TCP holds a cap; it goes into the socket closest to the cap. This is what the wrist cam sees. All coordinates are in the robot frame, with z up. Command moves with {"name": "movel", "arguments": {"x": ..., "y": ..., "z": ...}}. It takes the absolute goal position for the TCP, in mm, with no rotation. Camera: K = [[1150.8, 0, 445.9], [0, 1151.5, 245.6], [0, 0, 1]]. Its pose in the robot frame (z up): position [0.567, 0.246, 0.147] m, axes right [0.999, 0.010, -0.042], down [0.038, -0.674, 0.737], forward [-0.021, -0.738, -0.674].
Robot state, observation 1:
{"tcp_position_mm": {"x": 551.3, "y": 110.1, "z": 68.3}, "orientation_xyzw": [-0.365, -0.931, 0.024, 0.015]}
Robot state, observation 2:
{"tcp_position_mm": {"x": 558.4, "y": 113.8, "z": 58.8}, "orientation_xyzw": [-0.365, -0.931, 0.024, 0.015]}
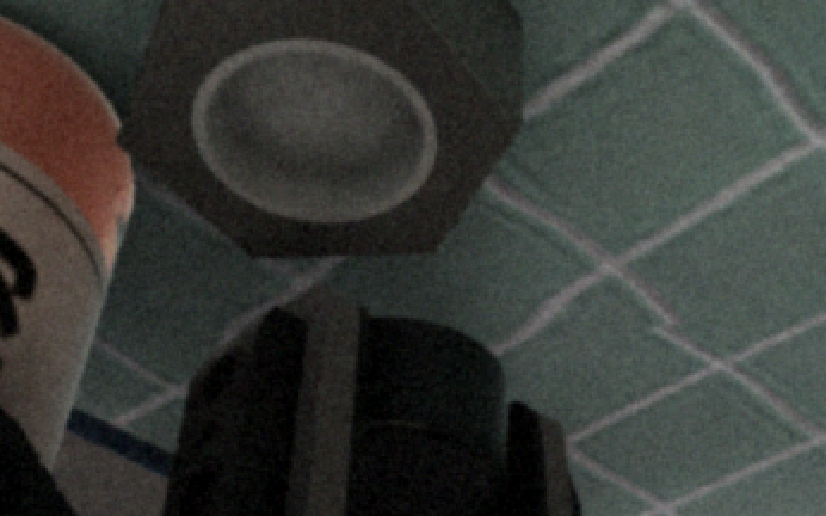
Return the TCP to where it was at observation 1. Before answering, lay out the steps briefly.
Now at {"x": 558.4, "y": 113.8, "z": 58.8}
Move by {"x": -7.1, "y": -3.7, "z": 9.5}
x: 558.4 - 7.1 = 551.3
y: 113.8 - 3.7 = 110.1
z: 58.8 + 9.5 = 68.3
Answer: {"name": "movel", "arguments": {"x": 551.3, "y": 110.1, "z": 68.3}}
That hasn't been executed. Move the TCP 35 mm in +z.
{"name": "movel", "arguments": {"x": 558.4, "y": 113.8, "z": 93.8}}
